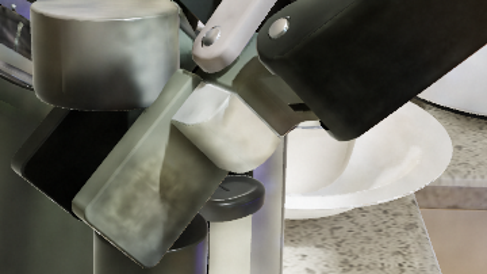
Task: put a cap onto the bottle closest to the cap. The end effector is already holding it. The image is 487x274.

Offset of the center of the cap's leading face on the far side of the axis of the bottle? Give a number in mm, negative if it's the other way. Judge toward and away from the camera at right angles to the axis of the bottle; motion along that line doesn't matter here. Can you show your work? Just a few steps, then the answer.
Lower end at (107, 94), bottle at (151, 224)
Gap along the axis ≈ 26.5 mm
Pushed straight on, it lands at (106, 206)
Its miss has a component of 17.3 px farther from the camera
Scale that way ≈ 2.14 px/mm
Offset = 17.3 / 2.14 = 8.1 mm
Final answer: 8.1

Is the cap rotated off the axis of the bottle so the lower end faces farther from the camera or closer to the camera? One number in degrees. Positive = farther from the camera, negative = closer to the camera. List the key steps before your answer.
If it were straight, the cap would be seen about 68° from end-on
It's seen about 76° from end-on
Its tail end leans 76 - 68 = 8° farther from the camera, so its lower end points closer to the camera
Final answer: -8

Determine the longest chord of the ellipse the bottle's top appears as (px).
116 px

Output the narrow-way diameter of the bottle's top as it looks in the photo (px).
54 px

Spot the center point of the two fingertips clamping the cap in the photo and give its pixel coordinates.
(77, 218)

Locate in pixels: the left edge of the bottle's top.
(92, 223)

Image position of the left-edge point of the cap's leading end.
(34, 94)

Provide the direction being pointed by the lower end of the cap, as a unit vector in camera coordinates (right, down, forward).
[-0.04, 0.95, 0.31]

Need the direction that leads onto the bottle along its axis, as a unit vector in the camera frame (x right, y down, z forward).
[-0.09, 0.89, 0.44]
